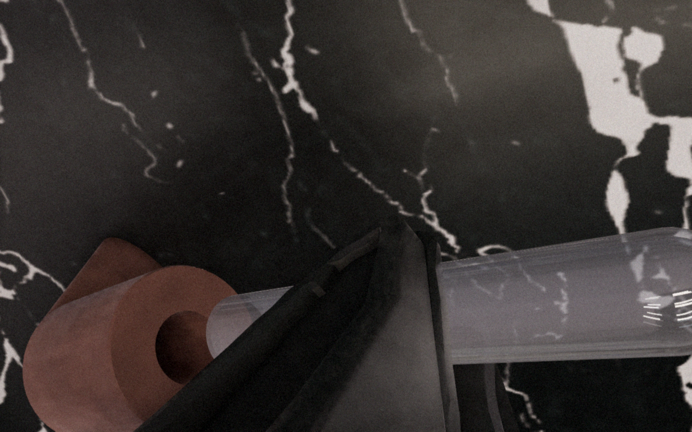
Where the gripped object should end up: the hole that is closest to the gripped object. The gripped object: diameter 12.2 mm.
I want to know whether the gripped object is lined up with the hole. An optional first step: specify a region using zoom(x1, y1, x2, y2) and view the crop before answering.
zoom(60, 202, 290, 432)
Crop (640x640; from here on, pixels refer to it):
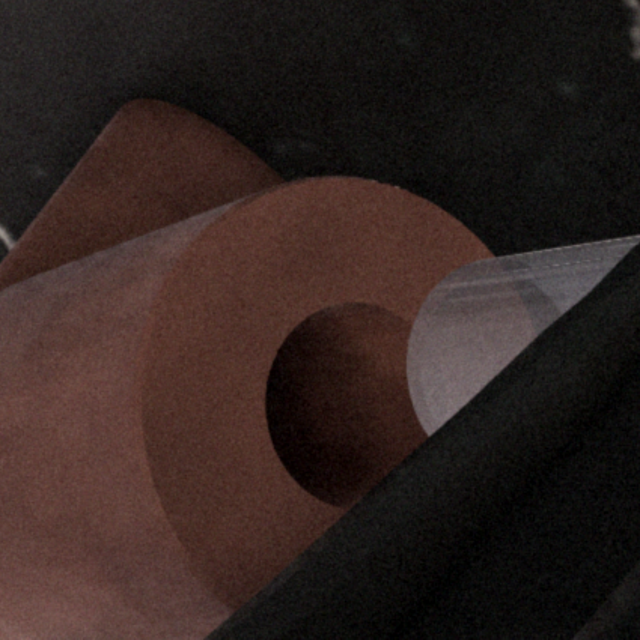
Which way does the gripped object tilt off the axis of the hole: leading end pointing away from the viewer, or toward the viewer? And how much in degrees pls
1 degree away
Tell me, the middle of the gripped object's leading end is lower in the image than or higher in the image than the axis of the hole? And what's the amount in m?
0.0005 m higher
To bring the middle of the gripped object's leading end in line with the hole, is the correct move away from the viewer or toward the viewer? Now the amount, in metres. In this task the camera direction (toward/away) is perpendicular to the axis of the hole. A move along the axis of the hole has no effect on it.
0.0019 m away
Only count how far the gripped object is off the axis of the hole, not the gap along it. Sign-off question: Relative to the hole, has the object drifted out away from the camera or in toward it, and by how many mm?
In toward the camera, 1.9 mm
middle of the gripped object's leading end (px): (499, 365)
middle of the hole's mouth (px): (359, 404)
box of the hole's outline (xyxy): [265, 302, 447, 509]
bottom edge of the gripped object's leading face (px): (517, 472)
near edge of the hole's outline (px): (267, 425)
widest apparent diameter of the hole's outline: 207 px
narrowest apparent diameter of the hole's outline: 181 px
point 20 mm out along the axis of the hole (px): (538, 366)
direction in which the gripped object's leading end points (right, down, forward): [-0.66, 0.16, 0.74]
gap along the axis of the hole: 0.0190 m
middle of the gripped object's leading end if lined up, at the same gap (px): (528, 368)
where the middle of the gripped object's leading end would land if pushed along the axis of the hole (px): (331, 402)
